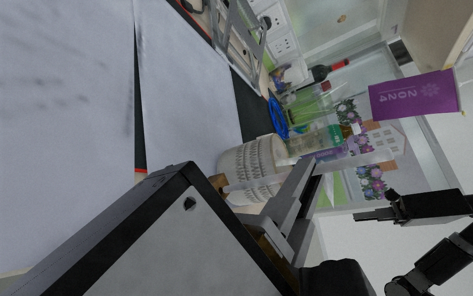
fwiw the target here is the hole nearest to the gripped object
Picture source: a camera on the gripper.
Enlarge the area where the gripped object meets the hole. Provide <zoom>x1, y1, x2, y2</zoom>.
<zoom>170, 140, 270, 240</zoom>
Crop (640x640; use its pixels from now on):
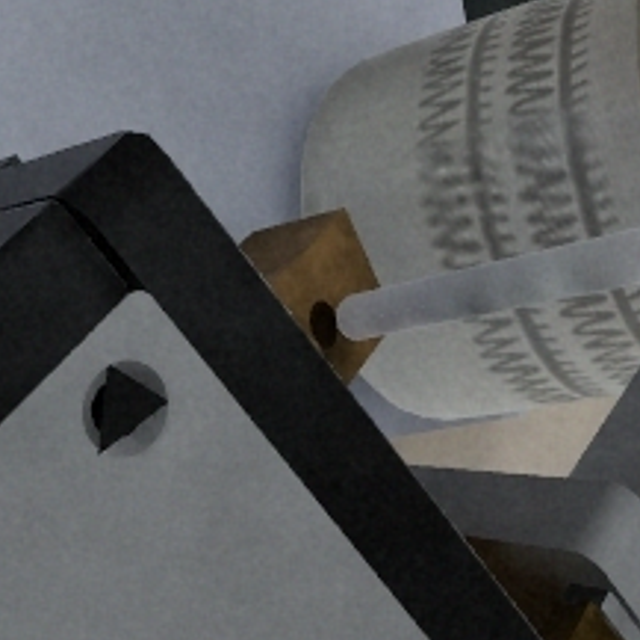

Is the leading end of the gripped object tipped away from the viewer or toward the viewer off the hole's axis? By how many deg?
13 deg away

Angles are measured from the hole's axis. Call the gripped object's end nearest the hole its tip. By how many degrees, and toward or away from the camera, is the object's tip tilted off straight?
13 degrees, away from the camera.

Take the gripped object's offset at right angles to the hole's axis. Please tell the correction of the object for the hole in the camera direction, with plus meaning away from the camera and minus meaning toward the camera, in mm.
-3 mm

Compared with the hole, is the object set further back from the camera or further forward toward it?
Further back

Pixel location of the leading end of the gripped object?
(348, 318)

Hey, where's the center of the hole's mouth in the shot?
(324, 324)

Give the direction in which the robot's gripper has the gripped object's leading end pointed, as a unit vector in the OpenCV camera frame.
[-0.72, 0.29, 0.63]

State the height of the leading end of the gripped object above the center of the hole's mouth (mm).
3

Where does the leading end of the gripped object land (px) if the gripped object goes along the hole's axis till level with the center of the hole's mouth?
(334, 321)
